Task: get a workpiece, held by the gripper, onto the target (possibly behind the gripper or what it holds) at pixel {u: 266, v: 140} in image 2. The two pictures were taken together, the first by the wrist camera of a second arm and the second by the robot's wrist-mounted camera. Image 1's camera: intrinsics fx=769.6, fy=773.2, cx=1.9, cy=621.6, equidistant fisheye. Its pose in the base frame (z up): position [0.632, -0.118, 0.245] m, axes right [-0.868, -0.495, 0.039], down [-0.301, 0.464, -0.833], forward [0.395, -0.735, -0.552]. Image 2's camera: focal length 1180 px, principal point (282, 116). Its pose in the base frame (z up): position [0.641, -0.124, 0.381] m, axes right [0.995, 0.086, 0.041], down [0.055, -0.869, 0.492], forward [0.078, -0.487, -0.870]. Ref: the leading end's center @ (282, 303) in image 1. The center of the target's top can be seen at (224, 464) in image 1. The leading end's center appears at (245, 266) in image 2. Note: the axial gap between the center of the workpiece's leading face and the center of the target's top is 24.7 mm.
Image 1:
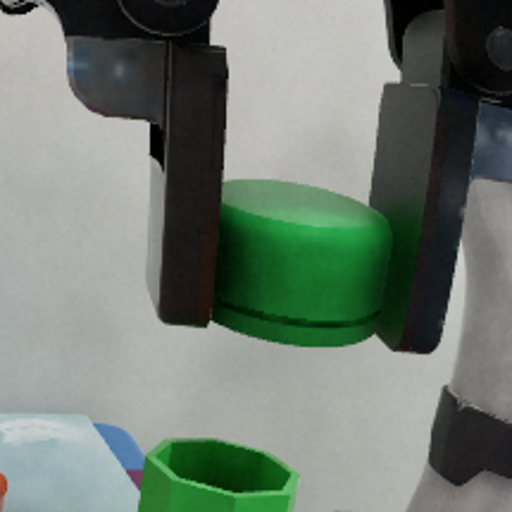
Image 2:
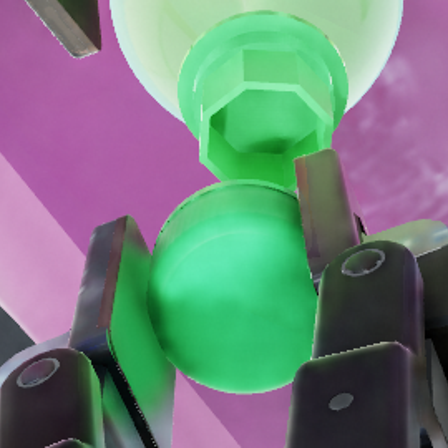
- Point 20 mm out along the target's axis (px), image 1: (244, 336)
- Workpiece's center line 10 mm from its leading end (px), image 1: (290, 242)
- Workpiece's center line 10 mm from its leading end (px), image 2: (245, 292)
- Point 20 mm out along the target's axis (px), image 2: (269, 204)
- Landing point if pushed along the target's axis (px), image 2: (243, 182)
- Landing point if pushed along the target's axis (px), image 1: (257, 453)
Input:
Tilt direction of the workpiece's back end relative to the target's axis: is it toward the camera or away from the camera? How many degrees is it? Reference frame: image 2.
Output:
14.3° toward
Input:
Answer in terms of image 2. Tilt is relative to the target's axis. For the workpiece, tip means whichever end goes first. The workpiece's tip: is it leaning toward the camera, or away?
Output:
away
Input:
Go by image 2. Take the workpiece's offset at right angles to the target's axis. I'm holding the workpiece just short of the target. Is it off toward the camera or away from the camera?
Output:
It's off away from the camera.
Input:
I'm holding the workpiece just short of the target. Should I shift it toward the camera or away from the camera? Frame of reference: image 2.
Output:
I should shift it toward the camera.
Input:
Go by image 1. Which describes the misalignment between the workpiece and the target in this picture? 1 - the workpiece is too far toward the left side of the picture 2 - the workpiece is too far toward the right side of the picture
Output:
2
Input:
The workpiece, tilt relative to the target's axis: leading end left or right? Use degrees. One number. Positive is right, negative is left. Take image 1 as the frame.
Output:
0.7
